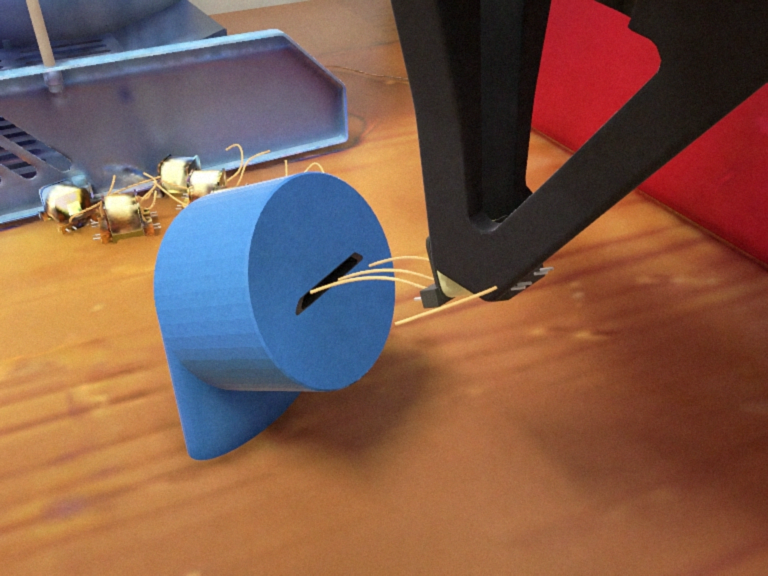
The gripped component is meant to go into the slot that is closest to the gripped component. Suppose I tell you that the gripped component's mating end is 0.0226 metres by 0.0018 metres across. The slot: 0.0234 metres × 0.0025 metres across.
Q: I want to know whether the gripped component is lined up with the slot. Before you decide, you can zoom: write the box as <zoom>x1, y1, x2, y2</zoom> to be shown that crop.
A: <zoom>250, 210, 450, 410</zoom>
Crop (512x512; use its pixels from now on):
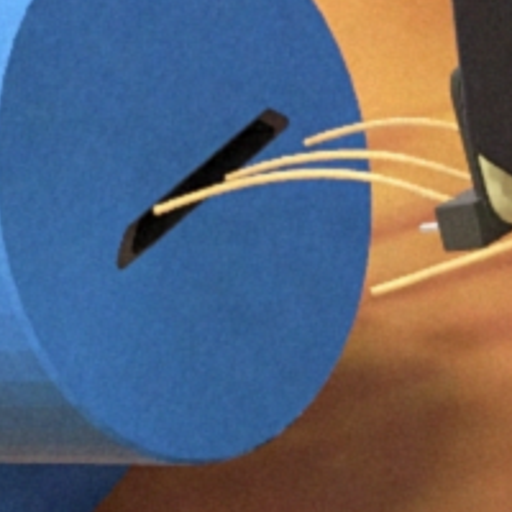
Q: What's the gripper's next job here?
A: Turn the gripped component 13° counterclockwise, as seen from its rear end. Then guide it straight in.
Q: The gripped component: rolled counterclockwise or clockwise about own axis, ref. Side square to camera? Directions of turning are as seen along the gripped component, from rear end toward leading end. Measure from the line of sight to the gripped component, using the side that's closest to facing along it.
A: counterclockwise
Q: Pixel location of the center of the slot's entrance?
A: (204, 181)
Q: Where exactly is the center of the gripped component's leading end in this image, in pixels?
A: (233, 174)
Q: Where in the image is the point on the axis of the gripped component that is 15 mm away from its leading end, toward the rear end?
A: (364, 155)
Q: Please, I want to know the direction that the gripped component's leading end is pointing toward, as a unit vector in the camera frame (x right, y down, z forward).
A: [-0.78, 0.10, 0.62]
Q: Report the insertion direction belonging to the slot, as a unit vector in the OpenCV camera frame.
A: [-0.78, 0.07, 0.62]
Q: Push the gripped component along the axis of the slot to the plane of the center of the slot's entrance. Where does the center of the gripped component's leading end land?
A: (204, 177)
